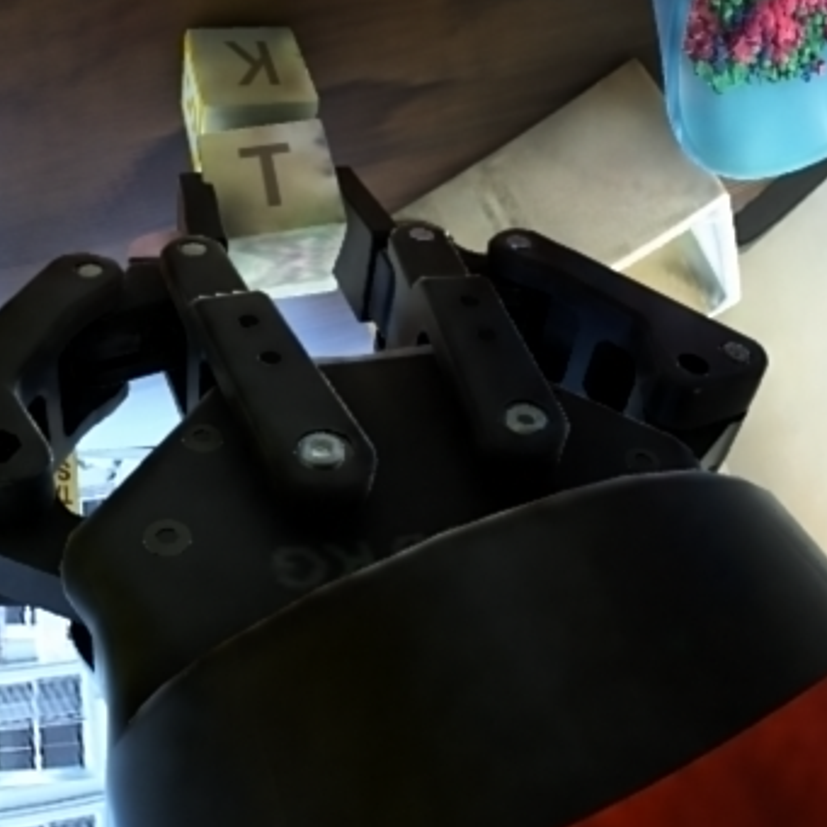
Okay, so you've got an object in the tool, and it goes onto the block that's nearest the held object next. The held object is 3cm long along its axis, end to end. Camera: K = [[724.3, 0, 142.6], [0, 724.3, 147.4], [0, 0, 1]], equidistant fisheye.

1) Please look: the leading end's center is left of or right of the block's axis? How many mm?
0 mm
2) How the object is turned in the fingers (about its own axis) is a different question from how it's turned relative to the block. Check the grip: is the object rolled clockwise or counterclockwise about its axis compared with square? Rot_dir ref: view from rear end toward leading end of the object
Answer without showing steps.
counterclockwise
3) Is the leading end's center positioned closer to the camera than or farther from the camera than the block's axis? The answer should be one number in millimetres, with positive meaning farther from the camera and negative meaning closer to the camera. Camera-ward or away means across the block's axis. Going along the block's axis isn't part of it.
2
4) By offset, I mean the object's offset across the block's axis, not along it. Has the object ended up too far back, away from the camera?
Yes
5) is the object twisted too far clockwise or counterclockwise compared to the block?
counterclockwise
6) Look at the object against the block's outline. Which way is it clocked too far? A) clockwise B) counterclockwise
B
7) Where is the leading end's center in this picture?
(260, 164)
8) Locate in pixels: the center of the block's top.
(256, 143)
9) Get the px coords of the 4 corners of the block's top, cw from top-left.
(203, 105), (321, 99), (301, 176), (195, 183)
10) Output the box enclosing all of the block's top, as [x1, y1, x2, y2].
[195, 99, 321, 183]
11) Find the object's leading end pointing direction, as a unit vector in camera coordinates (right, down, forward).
[-0.04, -0.75, 0.66]
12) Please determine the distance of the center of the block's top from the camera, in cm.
18.5 cm
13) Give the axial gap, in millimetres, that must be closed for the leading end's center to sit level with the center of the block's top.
6 mm
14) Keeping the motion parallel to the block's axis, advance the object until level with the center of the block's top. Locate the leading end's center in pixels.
(255, 147)
